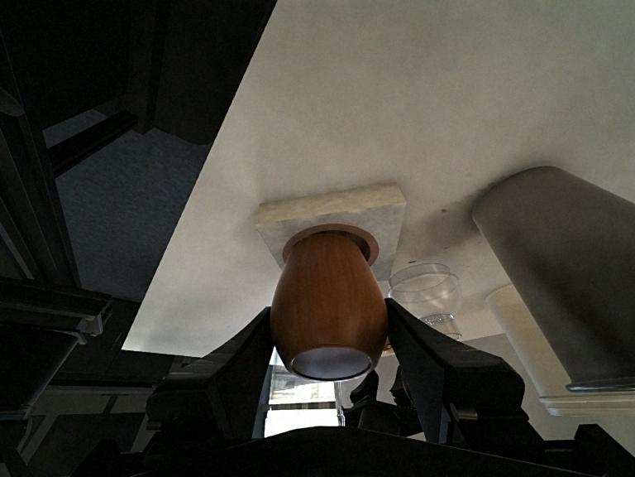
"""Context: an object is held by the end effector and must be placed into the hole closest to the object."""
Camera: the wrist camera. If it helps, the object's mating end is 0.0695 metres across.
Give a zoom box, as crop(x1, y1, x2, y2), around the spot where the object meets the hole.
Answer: crop(180, 210, 410, 440)
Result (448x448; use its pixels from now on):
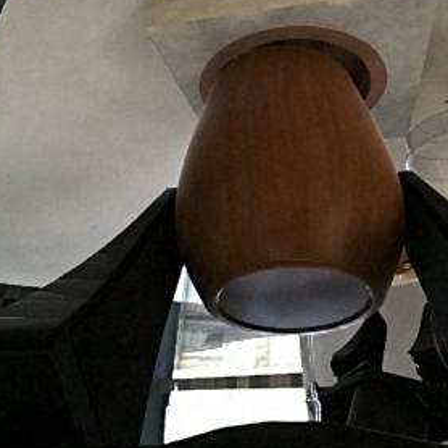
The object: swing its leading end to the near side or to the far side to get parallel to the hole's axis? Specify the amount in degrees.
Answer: 12.2° to the near side
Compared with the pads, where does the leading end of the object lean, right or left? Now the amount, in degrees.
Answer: 0.1° left
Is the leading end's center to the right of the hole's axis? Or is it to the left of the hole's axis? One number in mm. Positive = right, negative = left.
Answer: -5.0
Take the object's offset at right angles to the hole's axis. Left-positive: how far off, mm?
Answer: 5.0 mm
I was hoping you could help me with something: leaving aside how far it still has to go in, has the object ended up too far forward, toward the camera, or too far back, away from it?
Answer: forward
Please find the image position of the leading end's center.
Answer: (282, 103)
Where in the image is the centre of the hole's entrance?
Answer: (292, 92)
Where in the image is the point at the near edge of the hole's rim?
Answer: (290, 39)
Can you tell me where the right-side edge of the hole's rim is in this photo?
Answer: (370, 87)
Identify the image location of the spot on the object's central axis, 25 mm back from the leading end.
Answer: (285, 147)
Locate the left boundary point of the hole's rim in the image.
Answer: (216, 97)
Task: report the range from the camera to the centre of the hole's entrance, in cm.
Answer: 18.0 cm
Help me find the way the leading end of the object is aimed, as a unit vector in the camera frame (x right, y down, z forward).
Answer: [-0.01, -0.60, 0.80]
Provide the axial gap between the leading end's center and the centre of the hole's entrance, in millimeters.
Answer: 8.6
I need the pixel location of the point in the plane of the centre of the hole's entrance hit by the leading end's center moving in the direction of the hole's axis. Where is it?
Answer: (281, 87)
